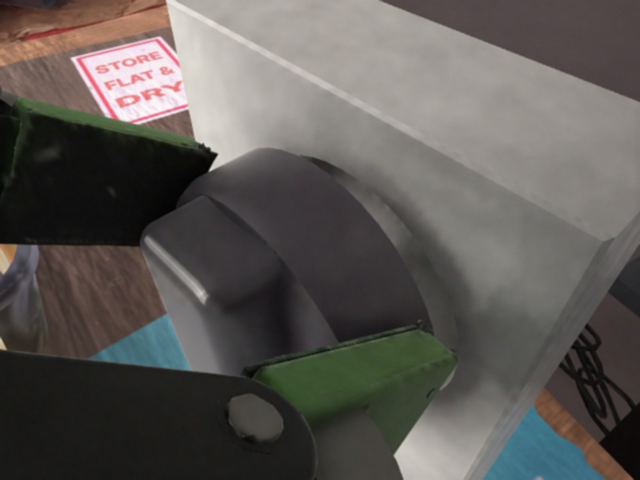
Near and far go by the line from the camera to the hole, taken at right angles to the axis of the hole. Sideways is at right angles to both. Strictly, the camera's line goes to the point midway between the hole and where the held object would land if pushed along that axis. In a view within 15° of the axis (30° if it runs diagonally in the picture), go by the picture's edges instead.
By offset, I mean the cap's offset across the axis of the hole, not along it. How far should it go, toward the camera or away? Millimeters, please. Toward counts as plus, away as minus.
-6.6 mm
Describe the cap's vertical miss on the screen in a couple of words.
Too far up
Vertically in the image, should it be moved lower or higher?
Lower
